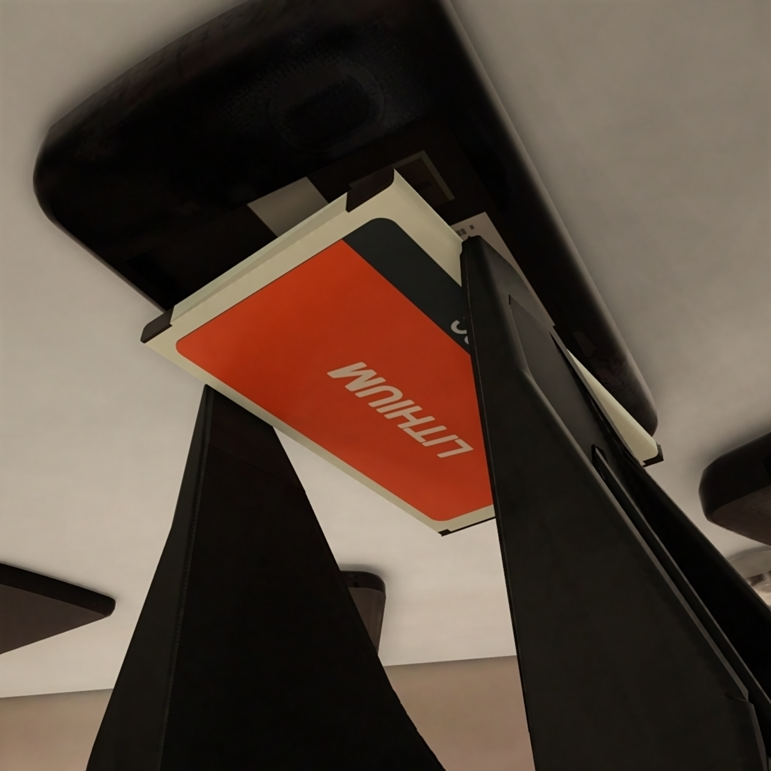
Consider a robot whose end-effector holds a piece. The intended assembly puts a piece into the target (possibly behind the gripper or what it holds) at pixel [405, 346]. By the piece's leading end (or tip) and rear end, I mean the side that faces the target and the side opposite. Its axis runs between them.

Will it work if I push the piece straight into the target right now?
No. Tilt the piece's rear end 3 degrees right and 4 degrees away from the camera, pivoting on its leading end. Twist it 10 degrees clockwise, as seen from its rear end. Move the piece 2.7 mm left and 4.8 mm towards the camera. Then slide it straight in.
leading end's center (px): (423, 390)
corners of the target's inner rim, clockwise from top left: (121, 260), (441, 109), (620, 410), (385, 477)
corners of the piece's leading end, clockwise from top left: (144, 326), (391, 162), (660, 444), (441, 522)
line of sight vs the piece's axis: 52 degrees
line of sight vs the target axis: 53 degrees
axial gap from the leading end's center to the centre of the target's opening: 6.9 mm
